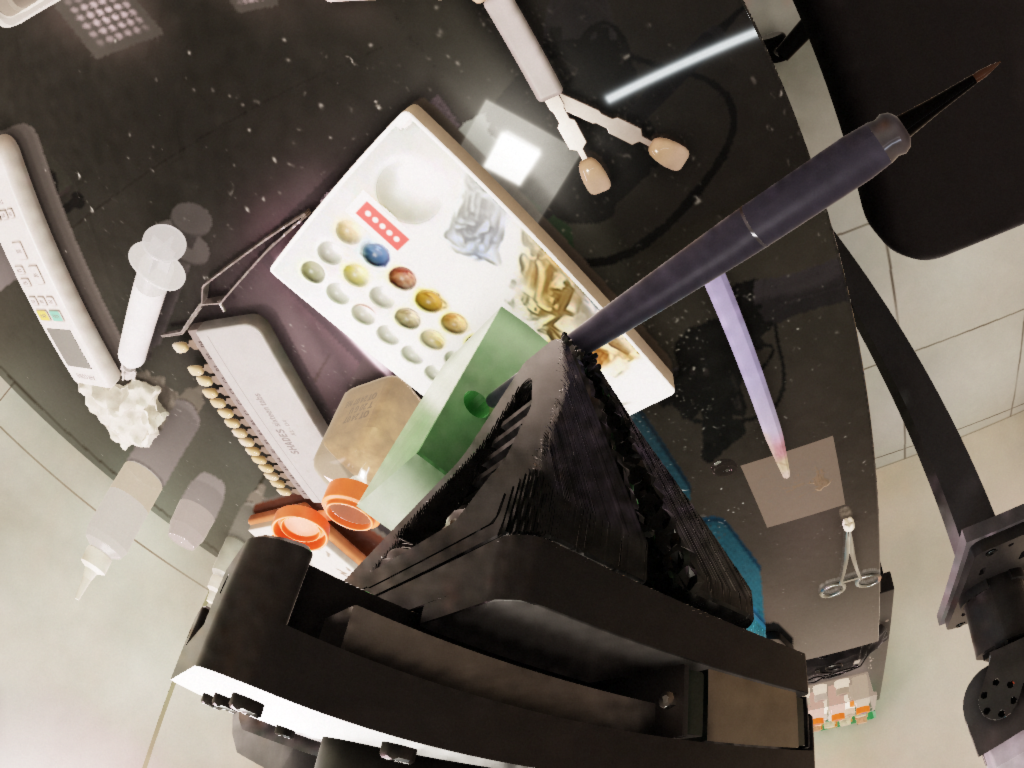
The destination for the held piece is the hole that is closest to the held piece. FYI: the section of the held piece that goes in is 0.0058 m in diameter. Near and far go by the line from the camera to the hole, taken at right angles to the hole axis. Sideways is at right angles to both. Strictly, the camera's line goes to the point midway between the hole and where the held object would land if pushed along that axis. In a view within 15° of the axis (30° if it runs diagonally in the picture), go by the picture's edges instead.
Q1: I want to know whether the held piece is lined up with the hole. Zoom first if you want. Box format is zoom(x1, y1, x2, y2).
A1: zoom(450, 360, 550, 460)
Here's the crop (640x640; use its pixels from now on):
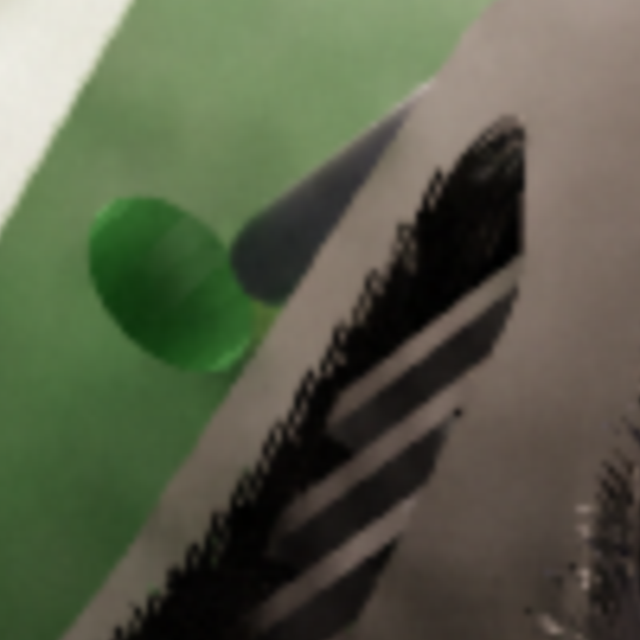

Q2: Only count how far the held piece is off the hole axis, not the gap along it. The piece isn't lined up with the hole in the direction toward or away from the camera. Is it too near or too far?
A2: Too far

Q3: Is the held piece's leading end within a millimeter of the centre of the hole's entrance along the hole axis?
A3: Yes
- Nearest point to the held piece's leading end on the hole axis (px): (178, 276)
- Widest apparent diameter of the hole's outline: 200 px
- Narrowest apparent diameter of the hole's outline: 133 px
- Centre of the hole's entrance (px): (171, 282)
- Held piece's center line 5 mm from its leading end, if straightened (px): (319, 220)

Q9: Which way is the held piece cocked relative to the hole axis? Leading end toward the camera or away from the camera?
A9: Away
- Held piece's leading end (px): (258, 272)
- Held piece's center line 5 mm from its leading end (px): (316, 233)

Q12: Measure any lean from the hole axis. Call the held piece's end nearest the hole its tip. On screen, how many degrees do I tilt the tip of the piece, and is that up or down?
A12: 4.2°, down

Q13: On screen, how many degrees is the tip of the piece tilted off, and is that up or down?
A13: 4.2°, up
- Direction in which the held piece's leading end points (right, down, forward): [-0.58, 0.39, 0.72]
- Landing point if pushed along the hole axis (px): (250, 278)
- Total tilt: 9.4°
